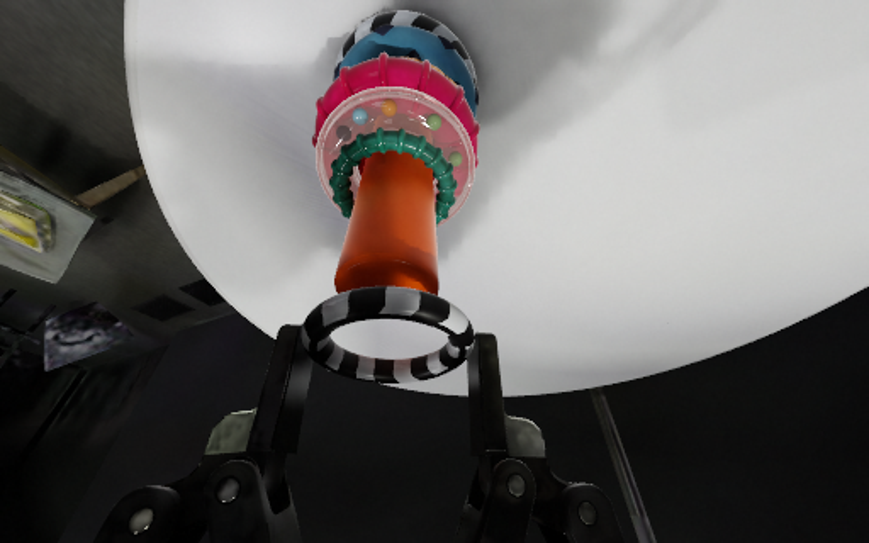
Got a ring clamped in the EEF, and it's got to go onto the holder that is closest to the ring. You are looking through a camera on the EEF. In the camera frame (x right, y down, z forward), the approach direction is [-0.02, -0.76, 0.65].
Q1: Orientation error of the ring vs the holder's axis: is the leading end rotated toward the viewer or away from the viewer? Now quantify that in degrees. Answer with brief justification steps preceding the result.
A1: Leading end at (392, 330)
10 mm back along its center line: (390, 355)
If it were straight, that would be at (390, 355)
The difference has a component of 0.0 px away from the viewer
At about 1.27 px/mm, that's 0.0 / 1.27 = 0.0 mm
Its back end leans asin(0.0 / 10) = 0° that way
Answer: 0°
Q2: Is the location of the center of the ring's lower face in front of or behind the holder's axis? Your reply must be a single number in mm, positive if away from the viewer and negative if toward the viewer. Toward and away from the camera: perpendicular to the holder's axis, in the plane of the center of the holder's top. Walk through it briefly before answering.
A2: Leading end at (392, 330), holder at (386, 294)
Gap along the axis ≈ 13.1 mm
Pushed straight on, it lands at (394, 301)
Its miss has a component of 6.5 px away from the viewer
Scale that way ≈ 1.48 px/mm
Offset = 6.5 / 1.48 = 4.4 mm
Answer: 4.4
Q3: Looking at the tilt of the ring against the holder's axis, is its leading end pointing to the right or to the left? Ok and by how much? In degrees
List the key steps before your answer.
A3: Leading end at (392, 330)
10 mm back along its center line: (390, 355)
If it were straight, that would be at (390, 355)
The difference has a component of 0.2 px to the right
At about 2.87 px/mm, that's 0.2 / 2.87 = 0.1 mm
Its back end leans asin(0.1 / 10) = 1° that way, so its leading end points to the left
Answer: 1° left
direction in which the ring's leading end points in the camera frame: [-0.02, -0.76, 0.64]
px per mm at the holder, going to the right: 2.6
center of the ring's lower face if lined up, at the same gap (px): (383, 323)
